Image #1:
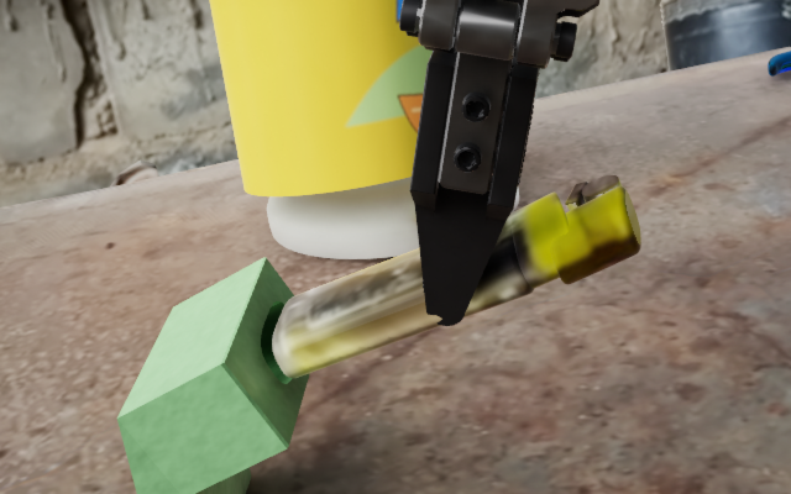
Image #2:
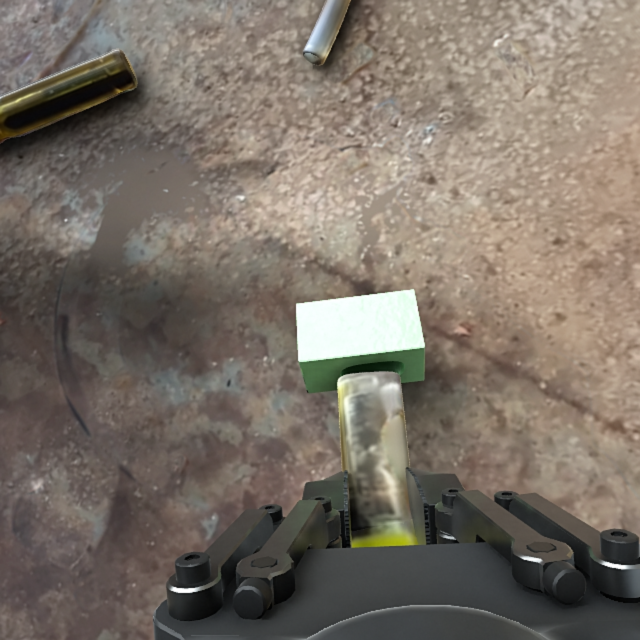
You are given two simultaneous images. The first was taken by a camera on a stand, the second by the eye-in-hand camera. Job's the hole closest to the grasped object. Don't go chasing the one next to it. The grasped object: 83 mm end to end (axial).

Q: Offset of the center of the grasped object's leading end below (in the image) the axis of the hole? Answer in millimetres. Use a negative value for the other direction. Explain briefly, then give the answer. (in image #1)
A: Leading end at (287, 339), hole at (281, 341)
Gap along the axis ≈ 2.6 mm
Pushed straight in, it lands at (278, 343)
Its miss has a component of 0.7 px toward the bottom of the picture
Scale that way ≈ 4.41 px/mm
Offset = 0.7 / 4.41 = 0.2 mm
Answer: +0.2

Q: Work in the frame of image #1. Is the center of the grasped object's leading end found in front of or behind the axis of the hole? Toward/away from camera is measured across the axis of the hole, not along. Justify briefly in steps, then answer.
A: Image #1: leading end at (287, 339), hole at (281, 341)
Image #2: leading end at (367, 377), hole at (372, 371)
Let g be the gap along the axis, d the offset away from image #1's camera, and s the offset downward in image #1
s ≈ 0.2 mm
In image #1 it looks 1.4 mm out along the axis: 0.91 g + 0.42 d = 1.4
In image #2 it looks -2.0 mm across the axis (right is positive): 0.92 d - 0.39 s = -2.0
Solving: g = 2.5 mm, d = -2.1 mm
Answer: in front

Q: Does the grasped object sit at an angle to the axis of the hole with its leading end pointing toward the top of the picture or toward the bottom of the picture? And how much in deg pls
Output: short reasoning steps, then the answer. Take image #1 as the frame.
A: Leading end at (287, 339)
50 mm back along its center line: (488, 261)
If it were straight, that would be at (477, 240)
The difference has a component of 23.8 px toward the bottom of the picture
At about 4.68 px/mm, that's 23.8 / 4.68 = 5.1 mm
Its rear end leans asin(5.1 / 50) = 6° that way, so its leading end points toward the top of the picture
Answer: 6° up

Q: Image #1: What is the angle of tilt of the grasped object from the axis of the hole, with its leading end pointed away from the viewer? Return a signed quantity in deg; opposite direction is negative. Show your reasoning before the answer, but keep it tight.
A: Leading end at (287, 339)
50 mm back along its center line: (488, 261)
If it were straight, that would be at (477, 240)
The difference has a component of 1.1 px away from the viewer
At about 1.24 px/mm, that's 1.1 / 1.24 = 0.9 mm
Its rear end leans asin(0.9 / 50) = 1° that way, so its leading end points toward the viewer
Answer: -1
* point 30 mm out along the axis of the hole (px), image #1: (392, 283)
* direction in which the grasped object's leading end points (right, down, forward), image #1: [-0.88, 0.35, 0.30]
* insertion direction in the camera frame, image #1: [-0.84, 0.44, 0.32]
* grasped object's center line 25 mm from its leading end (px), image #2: (373, 438)
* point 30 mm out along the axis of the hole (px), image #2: (381, 441)
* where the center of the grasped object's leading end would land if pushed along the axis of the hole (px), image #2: (367, 371)

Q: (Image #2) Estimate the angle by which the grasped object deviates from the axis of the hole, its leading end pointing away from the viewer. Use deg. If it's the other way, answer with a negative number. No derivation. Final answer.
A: -6
